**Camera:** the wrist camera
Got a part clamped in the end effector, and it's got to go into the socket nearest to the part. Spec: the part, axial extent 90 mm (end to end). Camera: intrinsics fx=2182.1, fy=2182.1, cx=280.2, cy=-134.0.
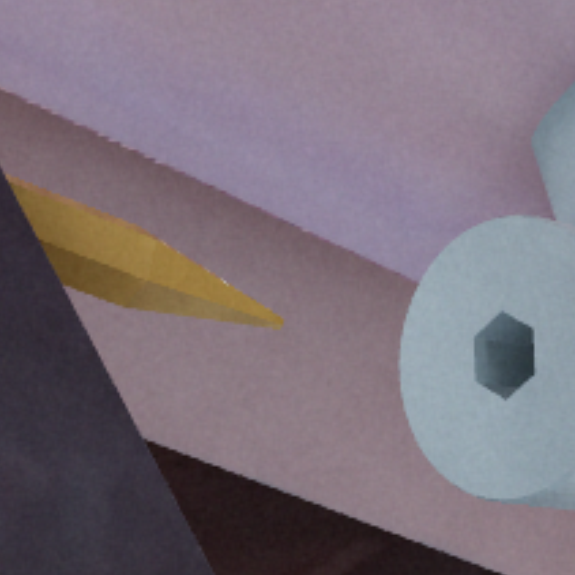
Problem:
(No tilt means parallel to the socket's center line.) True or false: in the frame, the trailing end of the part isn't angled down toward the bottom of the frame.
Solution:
True
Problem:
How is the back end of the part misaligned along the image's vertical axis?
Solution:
Tilted up
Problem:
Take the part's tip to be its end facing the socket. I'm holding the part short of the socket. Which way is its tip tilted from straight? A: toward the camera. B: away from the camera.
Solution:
A
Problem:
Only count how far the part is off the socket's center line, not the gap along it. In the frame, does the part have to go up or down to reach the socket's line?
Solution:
It has to go up in the frame.
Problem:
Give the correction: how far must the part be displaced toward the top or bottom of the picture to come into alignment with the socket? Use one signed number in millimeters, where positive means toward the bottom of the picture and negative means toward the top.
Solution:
-1 mm
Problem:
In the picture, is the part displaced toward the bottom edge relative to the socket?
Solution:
Yes
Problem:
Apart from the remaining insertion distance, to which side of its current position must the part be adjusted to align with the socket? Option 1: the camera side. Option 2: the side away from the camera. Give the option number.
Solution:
1
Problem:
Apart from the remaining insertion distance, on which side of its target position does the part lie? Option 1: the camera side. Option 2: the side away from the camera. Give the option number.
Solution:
2
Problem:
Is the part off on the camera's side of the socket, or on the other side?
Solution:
the other side
